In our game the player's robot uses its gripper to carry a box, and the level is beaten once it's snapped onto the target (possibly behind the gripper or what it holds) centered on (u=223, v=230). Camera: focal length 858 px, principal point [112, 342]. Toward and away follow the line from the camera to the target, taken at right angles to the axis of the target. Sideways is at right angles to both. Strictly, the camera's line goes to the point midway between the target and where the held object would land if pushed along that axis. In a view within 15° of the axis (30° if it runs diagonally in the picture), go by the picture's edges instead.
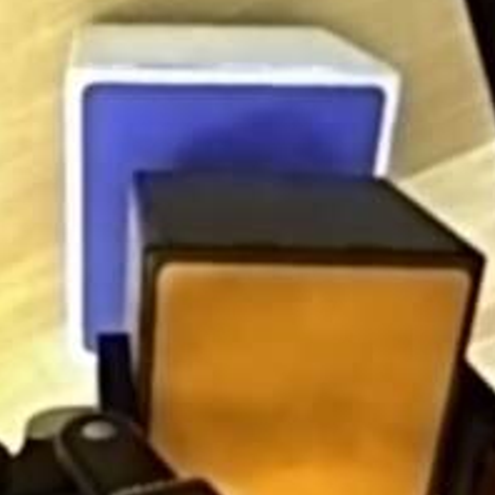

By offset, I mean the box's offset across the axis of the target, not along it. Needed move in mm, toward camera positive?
11.7 mm
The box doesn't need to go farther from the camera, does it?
No, it doesn't.
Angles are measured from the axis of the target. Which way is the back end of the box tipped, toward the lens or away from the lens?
Toward the lens
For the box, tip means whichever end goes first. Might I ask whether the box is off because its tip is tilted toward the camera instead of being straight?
No
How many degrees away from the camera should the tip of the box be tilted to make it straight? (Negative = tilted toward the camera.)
-3°
